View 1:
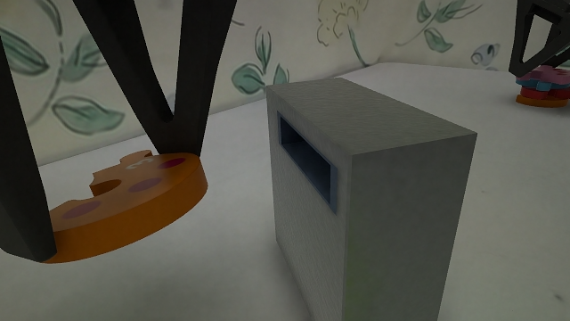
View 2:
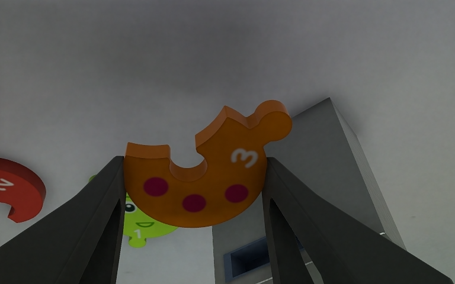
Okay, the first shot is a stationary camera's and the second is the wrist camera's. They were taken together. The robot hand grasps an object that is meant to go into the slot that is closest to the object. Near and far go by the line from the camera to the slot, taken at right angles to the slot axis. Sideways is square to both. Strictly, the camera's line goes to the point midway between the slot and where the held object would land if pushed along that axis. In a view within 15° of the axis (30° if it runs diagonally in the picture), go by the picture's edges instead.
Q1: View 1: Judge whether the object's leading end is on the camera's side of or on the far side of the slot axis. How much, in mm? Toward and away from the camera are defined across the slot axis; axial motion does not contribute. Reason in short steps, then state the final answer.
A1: View 1: leading end at (204, 174), slot at (300, 152)
View 2: leading end at (232, 210), slot at (275, 246)
Let g be the gap along the axis, d the offset away from view 1's camera, and s the offset downward in view 1
s ≈ 1.6 mm
In view 1 it looks 29.3 mm out along the axis: 0.95 g + 0.3 d = 29.3
In view 2 it looks -0.2 mm across the axis (down is positive): -0.99 d - 0.17 s = -0.2
Solving: g = 30.9 mm, d = -0.1 mm
Final answer: 0.1 mm to the camera's side
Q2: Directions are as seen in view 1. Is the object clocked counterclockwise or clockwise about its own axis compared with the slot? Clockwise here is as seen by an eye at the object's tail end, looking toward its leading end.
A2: counterclockwise
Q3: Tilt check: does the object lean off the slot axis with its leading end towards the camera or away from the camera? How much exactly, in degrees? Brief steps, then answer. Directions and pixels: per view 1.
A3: Leading end at (204, 174)
30 mm back along its center line: (100, 202)
If it were straight, that would be at (93, 193)
The difference has a component of 4.4 px away from the camera
At about 1.1 px/mm, that's 4.4 / 1.1 = 4.0 mm
Its tail end leans asin(4.0 / 30) = 8° that way, so its leading end points towards the camera
Final answer: 8° towards
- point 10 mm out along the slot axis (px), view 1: (270, 157)
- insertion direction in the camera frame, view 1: [0.95, -0.16, 0.25]
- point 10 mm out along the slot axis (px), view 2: (263, 236)
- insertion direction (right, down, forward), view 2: [0.58, 0.56, 0.59]
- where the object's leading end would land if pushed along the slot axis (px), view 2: (273, 244)
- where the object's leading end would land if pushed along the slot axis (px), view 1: (301, 157)
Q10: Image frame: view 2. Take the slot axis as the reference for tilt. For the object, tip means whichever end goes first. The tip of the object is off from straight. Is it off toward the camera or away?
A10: toward
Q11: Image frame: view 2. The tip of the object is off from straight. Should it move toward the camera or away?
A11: away
